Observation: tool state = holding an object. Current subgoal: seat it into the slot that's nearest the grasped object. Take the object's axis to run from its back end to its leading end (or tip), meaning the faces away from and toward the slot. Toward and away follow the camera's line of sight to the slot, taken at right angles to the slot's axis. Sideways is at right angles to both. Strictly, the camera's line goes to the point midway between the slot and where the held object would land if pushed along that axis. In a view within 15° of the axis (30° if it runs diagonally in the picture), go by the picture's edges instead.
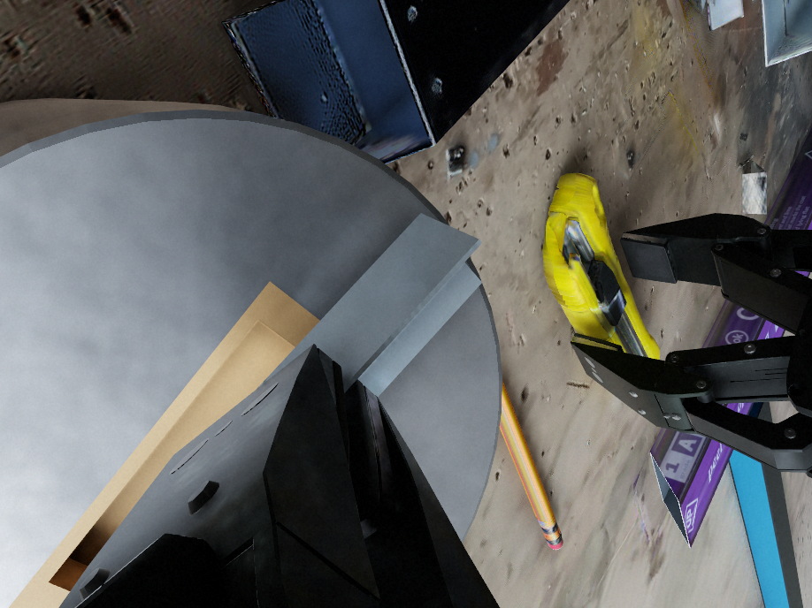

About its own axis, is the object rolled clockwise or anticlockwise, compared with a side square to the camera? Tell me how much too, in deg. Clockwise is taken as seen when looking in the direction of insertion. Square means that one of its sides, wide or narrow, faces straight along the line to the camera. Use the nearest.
Anticlockwise, 1°
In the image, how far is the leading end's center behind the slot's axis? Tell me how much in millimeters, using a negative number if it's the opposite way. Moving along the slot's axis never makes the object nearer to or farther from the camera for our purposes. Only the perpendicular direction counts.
-8
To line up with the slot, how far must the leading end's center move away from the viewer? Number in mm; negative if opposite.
8
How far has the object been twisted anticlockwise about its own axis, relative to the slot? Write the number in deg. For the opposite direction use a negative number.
-4
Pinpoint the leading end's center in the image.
(351, 356)
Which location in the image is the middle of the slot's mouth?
(207, 477)
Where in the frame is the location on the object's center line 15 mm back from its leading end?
(393, 395)
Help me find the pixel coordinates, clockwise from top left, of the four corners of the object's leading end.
(420, 213), (479, 281), (284, 495), (208, 440)
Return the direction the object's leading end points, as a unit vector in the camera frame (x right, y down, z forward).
[-0.43, -0.27, 0.86]
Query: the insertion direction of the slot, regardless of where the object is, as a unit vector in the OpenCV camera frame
[-0.46, -0.25, 0.85]
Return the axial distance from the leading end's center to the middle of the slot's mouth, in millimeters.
13 mm
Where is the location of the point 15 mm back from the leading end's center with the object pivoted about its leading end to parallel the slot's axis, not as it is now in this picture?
(396, 393)
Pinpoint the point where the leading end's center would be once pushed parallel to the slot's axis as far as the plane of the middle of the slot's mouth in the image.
(319, 330)
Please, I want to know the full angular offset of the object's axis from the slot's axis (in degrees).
2°
